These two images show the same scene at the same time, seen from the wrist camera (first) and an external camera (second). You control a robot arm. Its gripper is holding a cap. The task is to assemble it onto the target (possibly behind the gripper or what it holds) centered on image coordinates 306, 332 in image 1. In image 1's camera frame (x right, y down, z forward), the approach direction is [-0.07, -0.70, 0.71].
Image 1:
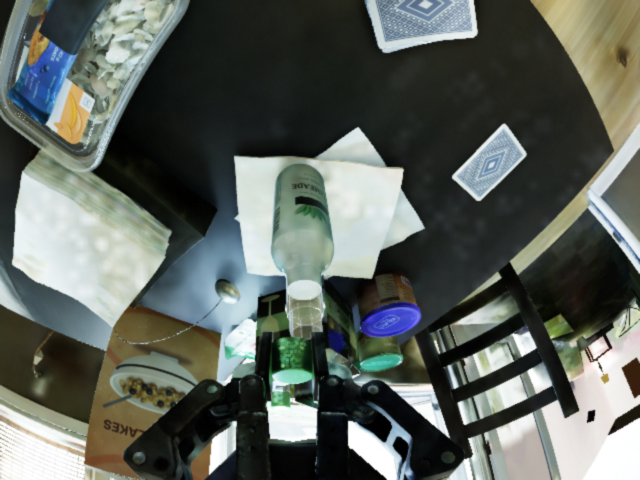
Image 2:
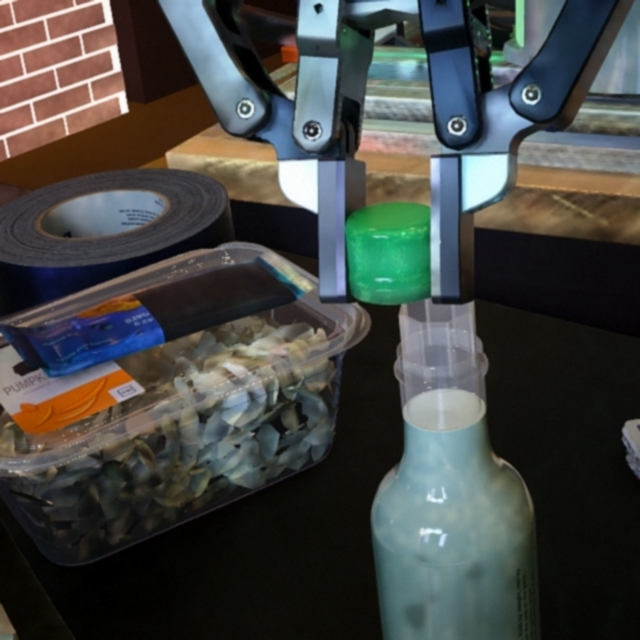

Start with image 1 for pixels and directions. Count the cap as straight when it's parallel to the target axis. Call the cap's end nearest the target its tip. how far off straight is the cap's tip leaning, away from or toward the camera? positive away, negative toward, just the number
+4°

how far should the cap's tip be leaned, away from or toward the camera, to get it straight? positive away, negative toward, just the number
-4°

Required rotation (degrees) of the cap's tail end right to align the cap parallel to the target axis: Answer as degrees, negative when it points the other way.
0

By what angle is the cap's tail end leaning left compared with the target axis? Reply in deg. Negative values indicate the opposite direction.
0

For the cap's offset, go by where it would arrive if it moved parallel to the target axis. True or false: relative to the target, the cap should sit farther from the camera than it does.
False

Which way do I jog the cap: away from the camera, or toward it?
toward
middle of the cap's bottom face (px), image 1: (291, 346)
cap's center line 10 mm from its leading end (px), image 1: (291, 361)
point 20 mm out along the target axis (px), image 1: (308, 363)
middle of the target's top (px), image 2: (437, 307)
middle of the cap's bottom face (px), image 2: (396, 287)
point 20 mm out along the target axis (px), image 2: (431, 238)
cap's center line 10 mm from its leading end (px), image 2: (394, 251)
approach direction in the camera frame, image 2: [0.11, 0.89, 0.45]
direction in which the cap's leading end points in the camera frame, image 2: [0.09, 0.92, 0.39]
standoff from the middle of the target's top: 7.7 mm
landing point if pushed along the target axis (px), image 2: (399, 313)
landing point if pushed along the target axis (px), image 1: (291, 335)

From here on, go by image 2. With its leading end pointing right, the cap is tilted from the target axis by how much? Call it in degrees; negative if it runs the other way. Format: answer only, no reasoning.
-1

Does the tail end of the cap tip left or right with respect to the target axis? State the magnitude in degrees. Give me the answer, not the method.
1° right
